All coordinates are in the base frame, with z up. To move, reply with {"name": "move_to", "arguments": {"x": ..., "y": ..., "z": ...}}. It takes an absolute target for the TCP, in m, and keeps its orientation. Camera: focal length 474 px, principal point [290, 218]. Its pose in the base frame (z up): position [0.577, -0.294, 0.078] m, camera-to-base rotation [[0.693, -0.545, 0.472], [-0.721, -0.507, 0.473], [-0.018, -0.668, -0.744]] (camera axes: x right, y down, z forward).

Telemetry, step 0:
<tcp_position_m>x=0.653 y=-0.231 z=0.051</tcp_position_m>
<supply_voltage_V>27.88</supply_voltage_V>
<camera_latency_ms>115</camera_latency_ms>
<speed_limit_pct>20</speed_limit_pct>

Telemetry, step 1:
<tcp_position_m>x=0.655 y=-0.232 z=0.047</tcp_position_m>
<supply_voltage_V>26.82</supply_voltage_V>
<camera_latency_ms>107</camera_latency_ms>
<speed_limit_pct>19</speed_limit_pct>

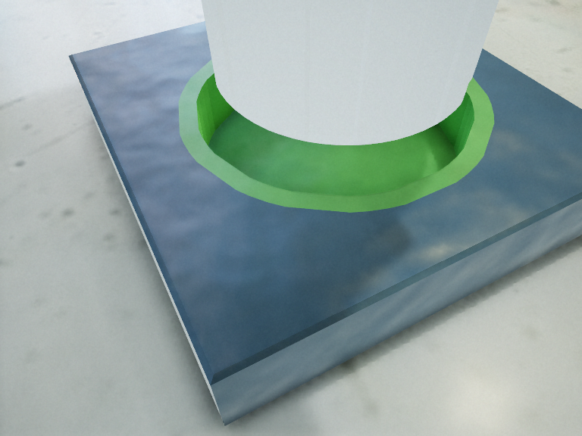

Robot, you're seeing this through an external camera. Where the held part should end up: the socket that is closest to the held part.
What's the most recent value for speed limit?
19%
